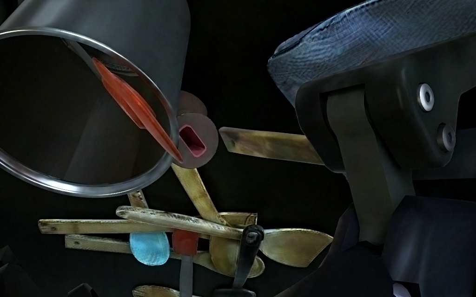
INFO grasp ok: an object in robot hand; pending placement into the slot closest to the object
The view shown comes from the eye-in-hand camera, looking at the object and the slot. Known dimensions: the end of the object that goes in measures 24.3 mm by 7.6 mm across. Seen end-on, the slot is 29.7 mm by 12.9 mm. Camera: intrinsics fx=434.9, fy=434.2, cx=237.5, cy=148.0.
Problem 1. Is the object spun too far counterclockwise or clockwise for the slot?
Clockwise

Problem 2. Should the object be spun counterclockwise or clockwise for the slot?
Counterclockwise

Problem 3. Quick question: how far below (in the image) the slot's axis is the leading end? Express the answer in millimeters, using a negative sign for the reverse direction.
-11.7

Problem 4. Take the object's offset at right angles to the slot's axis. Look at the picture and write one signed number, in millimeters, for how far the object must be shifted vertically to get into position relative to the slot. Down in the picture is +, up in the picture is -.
+11.7 mm

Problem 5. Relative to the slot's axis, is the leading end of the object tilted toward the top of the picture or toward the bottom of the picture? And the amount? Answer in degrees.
4.5 degrees down

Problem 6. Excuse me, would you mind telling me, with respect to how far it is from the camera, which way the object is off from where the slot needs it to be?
Too far from the camera

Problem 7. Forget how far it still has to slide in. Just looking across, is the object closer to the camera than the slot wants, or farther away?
farther away
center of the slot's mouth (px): (192, 140)
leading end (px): (225, 139)
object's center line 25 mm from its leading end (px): (237, 140)
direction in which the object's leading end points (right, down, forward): [-0.43, -0.07, 0.90]
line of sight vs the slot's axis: 20.6 degrees
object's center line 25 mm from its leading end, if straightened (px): (237, 142)
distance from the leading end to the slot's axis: 24.4 mm
